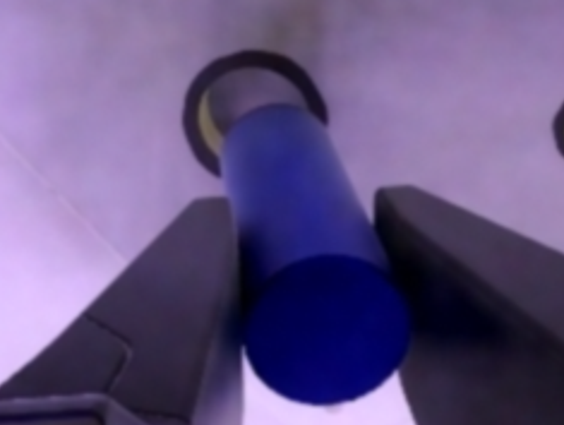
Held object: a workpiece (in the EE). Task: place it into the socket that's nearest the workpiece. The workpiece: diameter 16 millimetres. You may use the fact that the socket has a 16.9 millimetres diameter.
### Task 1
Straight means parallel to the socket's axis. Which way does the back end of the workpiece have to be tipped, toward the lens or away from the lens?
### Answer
Away from the lens

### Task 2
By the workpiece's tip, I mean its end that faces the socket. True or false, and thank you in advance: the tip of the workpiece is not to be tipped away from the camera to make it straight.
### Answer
True

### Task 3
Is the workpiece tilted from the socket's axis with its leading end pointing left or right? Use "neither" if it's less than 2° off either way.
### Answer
left

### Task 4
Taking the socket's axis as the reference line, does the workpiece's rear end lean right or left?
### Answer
right
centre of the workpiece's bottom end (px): (276, 156)
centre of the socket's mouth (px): (254, 121)
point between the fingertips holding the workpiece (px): (289, 239)
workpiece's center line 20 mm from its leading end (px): (292, 211)
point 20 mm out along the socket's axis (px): (232, 177)
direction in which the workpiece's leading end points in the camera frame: [-0.05, -0.31, 0.95]
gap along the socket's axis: 9.9 mm
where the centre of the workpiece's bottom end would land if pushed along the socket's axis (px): (284, 130)
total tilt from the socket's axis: 12.9°
